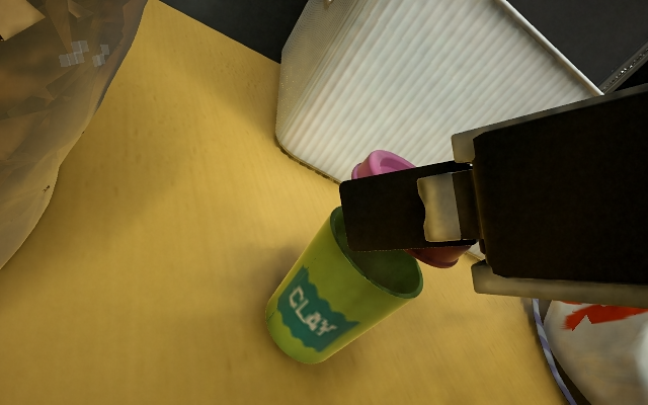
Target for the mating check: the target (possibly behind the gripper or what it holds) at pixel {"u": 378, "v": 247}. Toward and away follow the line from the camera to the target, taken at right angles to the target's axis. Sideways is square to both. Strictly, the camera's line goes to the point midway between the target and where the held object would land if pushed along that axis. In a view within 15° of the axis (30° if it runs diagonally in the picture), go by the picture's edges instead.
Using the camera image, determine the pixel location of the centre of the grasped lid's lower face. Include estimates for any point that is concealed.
(404, 212)

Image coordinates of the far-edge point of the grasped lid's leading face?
(420, 197)

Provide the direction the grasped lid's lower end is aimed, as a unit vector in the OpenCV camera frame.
[-0.57, 0.67, 0.47]

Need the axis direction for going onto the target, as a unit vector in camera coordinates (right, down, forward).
[-0.57, 0.68, 0.46]

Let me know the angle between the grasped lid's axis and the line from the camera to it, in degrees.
69 degrees

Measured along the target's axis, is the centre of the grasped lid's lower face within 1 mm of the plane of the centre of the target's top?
No

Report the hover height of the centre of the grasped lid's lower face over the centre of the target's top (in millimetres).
17.5 mm

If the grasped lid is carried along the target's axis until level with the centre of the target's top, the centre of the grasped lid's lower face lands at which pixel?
(374, 243)

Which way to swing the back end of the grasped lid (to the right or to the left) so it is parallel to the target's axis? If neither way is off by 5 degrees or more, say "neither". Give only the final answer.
neither

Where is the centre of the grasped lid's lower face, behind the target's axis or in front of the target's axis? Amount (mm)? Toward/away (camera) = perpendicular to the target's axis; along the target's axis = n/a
Behind, 0.1 mm
